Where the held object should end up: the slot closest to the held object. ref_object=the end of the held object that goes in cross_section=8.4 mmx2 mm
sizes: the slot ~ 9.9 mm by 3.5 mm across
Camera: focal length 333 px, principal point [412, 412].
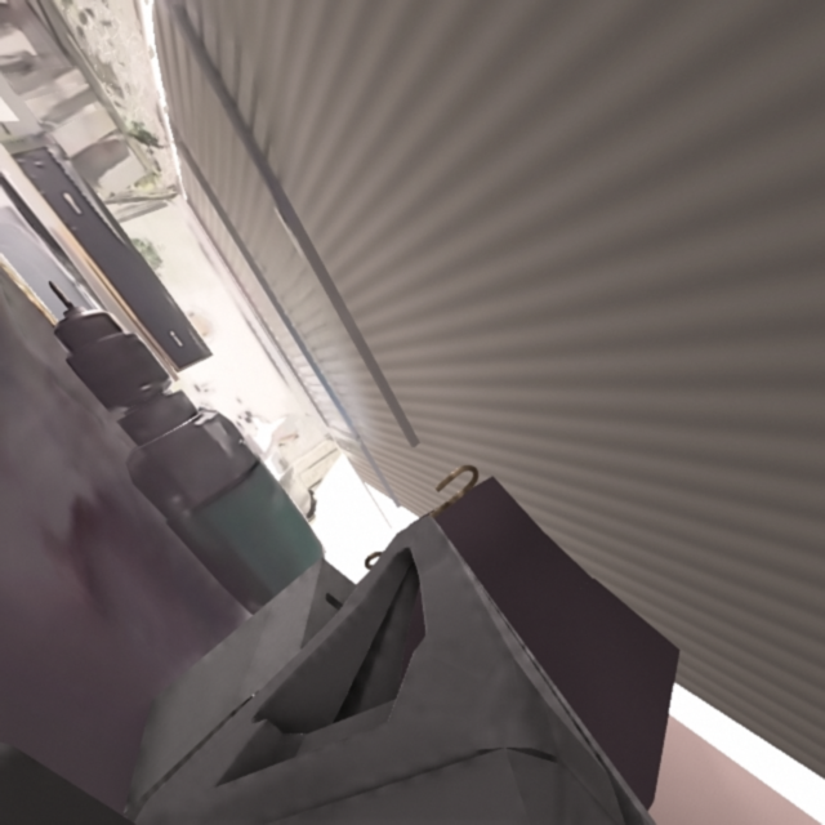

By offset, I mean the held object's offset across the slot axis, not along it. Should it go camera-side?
Yes.

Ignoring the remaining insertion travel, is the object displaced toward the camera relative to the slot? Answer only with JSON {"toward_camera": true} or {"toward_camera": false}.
{"toward_camera": false}

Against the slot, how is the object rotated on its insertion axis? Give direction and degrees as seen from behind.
Anticlockwise 23°

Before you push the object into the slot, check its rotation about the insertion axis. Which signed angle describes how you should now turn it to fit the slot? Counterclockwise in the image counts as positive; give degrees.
-23°

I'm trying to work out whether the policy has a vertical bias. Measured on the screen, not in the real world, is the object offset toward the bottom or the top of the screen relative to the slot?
Top

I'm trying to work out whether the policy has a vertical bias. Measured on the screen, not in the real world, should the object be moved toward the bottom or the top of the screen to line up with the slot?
Bottom

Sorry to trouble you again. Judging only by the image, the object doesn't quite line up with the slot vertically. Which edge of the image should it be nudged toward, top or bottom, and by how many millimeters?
Bottom, 2.8 mm

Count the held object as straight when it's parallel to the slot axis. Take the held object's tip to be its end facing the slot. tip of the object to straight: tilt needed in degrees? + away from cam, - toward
+8°

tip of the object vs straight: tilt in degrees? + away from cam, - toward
-8°

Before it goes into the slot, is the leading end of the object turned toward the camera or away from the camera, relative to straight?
toward

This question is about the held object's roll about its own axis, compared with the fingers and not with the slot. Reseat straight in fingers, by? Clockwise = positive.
+25°

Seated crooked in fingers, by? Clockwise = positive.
-25°

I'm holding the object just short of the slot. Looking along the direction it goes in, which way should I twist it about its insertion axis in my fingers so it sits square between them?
Clockwise
